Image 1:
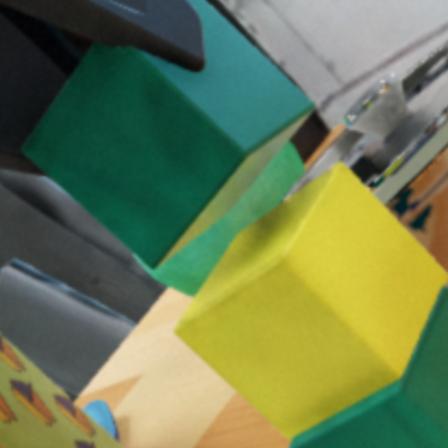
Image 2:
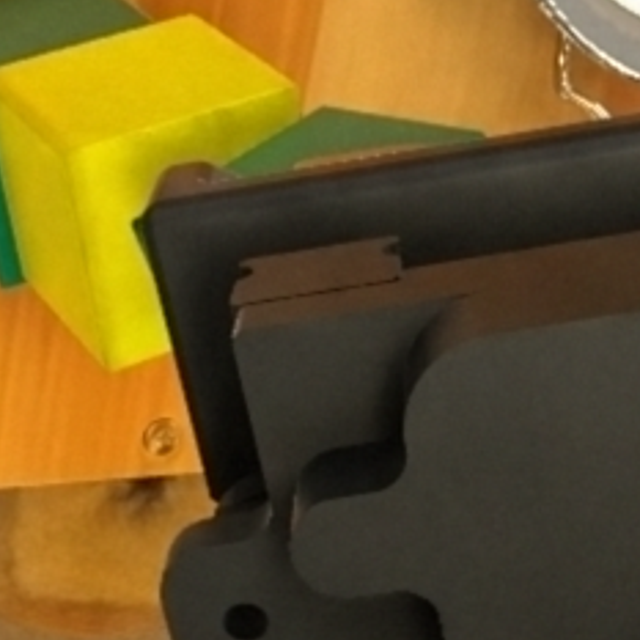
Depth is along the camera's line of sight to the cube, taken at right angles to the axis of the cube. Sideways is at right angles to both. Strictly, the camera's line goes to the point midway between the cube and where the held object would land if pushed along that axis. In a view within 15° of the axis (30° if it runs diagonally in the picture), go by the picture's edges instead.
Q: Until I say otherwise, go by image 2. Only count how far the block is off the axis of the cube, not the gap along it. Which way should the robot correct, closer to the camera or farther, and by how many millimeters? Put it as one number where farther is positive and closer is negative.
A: -4.4 mm
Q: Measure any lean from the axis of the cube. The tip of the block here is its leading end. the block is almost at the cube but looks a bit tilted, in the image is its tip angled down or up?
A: its tip is angled down.
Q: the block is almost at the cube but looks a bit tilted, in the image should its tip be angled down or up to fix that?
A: its tip should be angled up.
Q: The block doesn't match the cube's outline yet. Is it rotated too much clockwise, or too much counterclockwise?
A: It's rotated too much counterclockwise.
